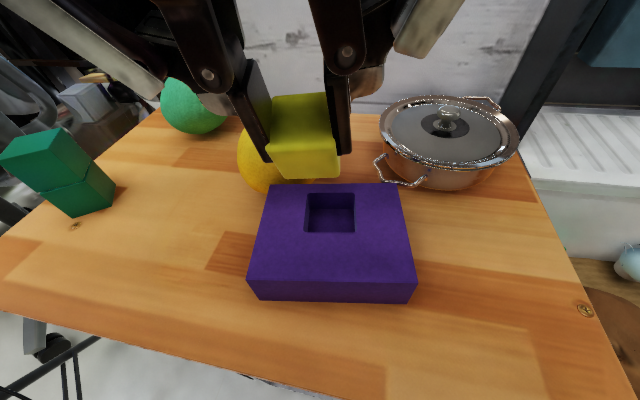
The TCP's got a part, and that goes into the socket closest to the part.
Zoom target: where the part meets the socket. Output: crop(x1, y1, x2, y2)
crop(190, 50, 440, 300)
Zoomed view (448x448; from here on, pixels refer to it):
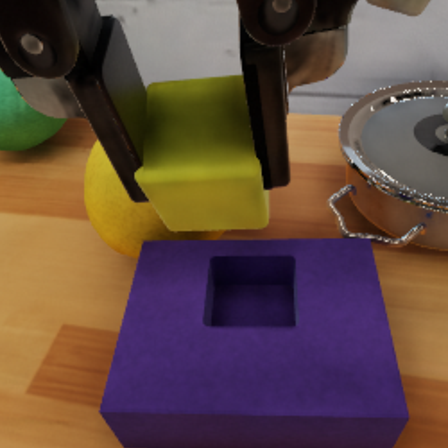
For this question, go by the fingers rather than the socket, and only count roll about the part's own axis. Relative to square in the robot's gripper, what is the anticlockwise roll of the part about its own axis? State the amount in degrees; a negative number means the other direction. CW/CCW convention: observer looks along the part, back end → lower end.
-4
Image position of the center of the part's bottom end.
x=220, y=187
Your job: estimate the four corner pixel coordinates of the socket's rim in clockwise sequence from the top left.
x=210, y=256, x=295, y=255, x=299, y=327, x=202, y=326
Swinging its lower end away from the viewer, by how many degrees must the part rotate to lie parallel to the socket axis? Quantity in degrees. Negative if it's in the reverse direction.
-20
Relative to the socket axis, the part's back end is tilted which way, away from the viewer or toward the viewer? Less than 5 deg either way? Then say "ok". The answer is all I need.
Toward
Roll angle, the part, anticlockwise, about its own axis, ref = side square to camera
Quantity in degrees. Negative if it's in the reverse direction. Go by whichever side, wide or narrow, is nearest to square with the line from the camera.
-20
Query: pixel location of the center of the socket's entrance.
x=251, y=288
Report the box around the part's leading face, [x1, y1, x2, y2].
[168, 143, 270, 233]
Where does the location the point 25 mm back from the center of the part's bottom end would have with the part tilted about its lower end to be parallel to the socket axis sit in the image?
x=211, y=108
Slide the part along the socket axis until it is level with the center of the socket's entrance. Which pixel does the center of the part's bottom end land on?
x=228, y=264
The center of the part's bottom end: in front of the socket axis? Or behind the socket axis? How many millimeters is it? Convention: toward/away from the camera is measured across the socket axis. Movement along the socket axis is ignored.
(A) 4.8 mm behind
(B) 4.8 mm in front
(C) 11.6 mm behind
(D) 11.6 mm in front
C
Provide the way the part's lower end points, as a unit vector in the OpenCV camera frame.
[0.16, 0.35, 0.92]
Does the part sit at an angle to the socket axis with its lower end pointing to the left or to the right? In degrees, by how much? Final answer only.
Right, 6 deg
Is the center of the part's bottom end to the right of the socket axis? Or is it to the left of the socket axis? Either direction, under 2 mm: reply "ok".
Left
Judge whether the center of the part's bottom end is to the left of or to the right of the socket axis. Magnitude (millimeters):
Left, 7.0 mm
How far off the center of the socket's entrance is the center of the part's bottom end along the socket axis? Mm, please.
34.0 mm
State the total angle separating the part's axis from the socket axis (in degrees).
21 deg
